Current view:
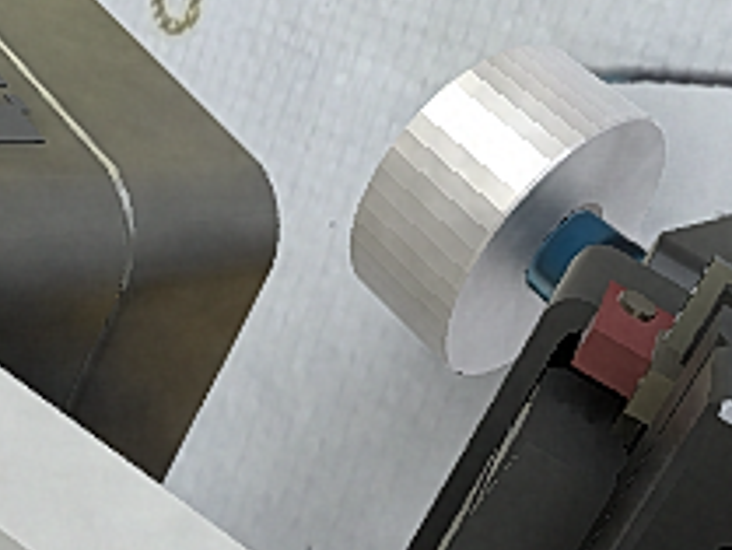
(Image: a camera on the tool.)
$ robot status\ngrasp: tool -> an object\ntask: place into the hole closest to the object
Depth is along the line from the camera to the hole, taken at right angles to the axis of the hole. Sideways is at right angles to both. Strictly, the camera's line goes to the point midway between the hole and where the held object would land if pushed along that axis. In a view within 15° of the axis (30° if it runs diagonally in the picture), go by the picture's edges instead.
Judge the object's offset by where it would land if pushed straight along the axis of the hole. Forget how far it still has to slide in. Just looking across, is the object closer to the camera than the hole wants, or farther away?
closer
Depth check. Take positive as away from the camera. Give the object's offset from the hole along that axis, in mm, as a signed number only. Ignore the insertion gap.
-3.4
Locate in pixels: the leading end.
x=561, y=248
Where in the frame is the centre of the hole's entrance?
x=564, y=248
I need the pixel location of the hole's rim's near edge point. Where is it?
x=548, y=234
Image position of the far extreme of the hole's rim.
x=579, y=260
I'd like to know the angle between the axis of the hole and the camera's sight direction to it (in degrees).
69 degrees
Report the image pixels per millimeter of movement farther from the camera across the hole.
2.3
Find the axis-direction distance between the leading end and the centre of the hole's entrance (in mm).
0.9 mm
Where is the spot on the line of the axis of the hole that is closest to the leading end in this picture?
x=569, y=251
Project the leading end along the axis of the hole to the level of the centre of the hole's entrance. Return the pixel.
x=556, y=244
